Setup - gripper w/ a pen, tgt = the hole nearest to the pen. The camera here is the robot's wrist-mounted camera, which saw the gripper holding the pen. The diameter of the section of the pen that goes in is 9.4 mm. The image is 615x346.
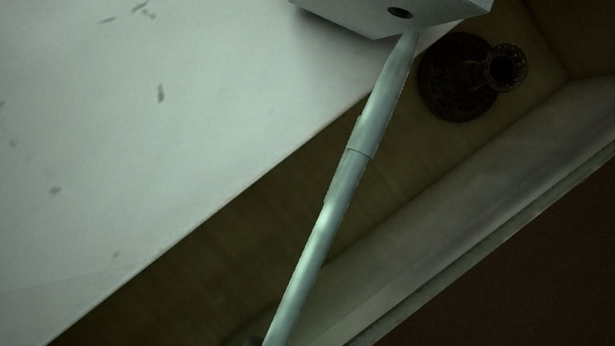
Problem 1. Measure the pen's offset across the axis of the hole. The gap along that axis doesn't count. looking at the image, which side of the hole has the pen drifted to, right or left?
right
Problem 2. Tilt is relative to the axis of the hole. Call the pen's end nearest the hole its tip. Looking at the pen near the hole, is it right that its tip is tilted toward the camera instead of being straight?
No
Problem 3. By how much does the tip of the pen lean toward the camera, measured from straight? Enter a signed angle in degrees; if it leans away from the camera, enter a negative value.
-9°
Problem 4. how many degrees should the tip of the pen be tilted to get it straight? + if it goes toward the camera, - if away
+9°
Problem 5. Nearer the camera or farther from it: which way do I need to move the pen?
Farther from it.
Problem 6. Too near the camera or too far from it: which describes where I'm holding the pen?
Too near the camera.
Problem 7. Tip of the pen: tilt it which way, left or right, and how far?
5° to the left
